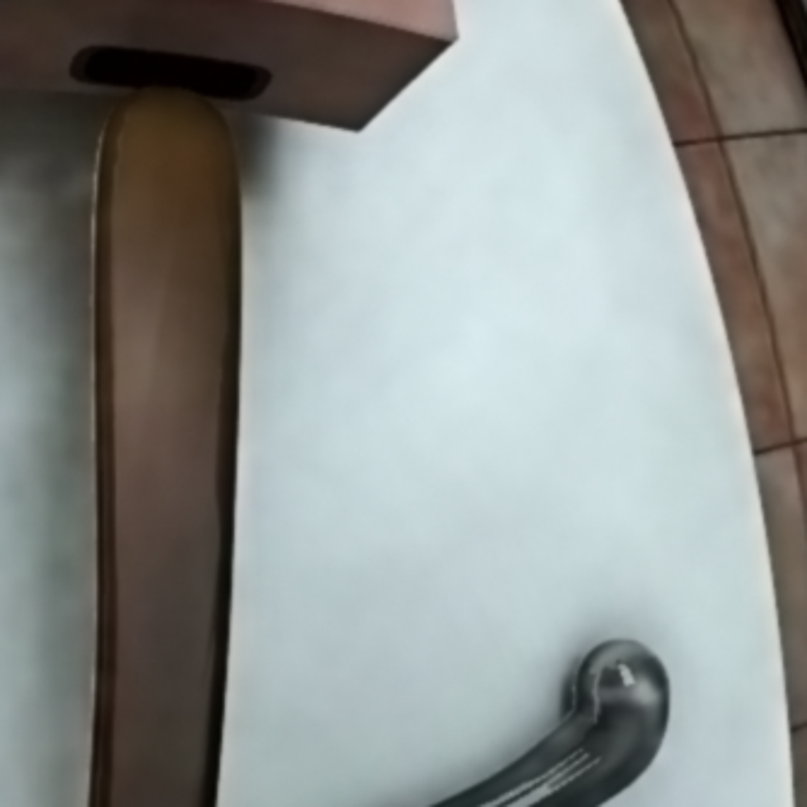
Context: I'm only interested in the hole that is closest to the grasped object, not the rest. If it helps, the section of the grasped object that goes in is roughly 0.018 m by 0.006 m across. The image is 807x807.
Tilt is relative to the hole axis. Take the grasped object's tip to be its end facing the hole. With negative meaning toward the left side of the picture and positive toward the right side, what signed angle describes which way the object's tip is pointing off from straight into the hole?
+4°
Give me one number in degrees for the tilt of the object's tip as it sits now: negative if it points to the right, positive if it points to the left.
-4°
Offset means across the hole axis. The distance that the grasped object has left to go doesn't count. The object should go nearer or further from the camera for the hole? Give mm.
Nearer, 3.5 mm.
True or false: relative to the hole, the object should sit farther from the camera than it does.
False
